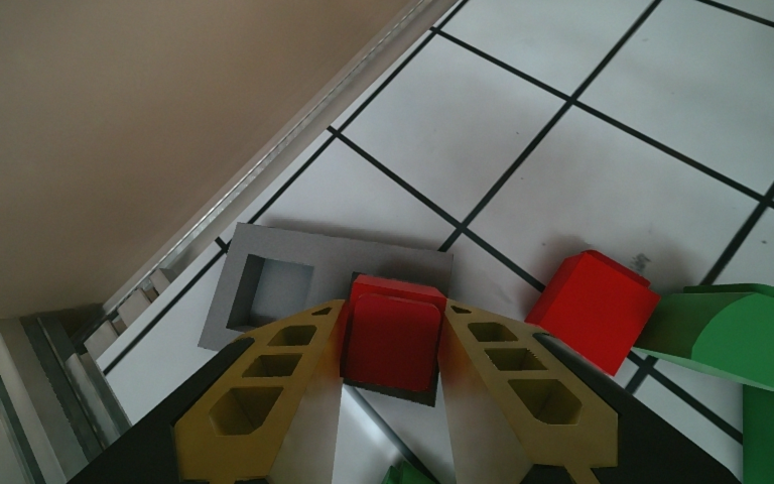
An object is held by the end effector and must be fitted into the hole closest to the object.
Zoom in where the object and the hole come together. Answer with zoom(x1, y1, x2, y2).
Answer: zoom(320, 240, 510, 430)
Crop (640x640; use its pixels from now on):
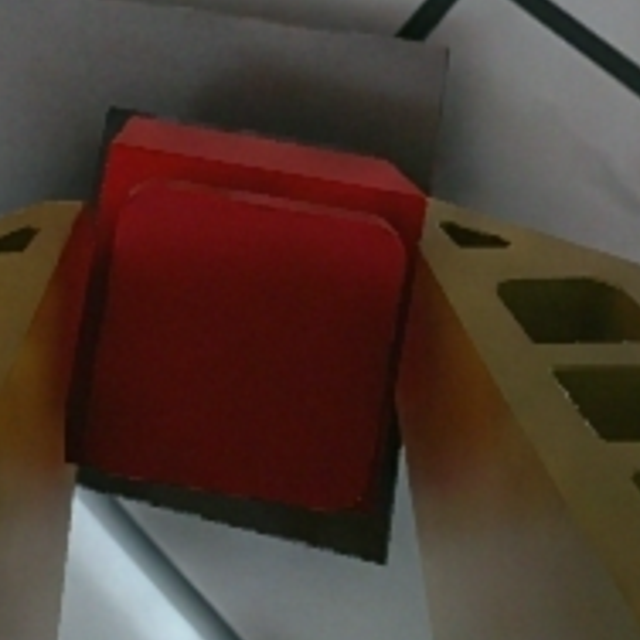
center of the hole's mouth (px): (213, 267)
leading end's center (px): (237, 266)
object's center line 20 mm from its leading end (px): (242, 333)
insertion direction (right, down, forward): [0.13, 0.23, 0.96]
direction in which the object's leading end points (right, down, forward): [-0.01, 0.00, 1.00]

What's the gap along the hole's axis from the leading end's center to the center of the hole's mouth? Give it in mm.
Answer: Can't tell exactly when looking along the axis: roughly 1 to 13 mm. A side view would help.
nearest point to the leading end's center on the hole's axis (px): (204, 272)
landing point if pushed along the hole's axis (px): (244, 262)
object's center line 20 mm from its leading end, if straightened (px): (213, 282)

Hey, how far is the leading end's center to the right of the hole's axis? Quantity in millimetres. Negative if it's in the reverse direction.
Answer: 4.1

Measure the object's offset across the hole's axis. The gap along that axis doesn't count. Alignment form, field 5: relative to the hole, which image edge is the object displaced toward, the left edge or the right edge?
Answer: Right edge

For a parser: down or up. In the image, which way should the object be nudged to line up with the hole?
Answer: down

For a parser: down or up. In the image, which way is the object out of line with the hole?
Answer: up

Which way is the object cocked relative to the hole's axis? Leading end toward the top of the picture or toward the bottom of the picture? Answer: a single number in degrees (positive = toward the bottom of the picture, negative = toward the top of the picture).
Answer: -14

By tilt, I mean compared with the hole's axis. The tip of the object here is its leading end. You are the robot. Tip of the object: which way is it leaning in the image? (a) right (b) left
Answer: b

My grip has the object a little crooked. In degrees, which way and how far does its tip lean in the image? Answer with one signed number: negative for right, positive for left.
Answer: 8°
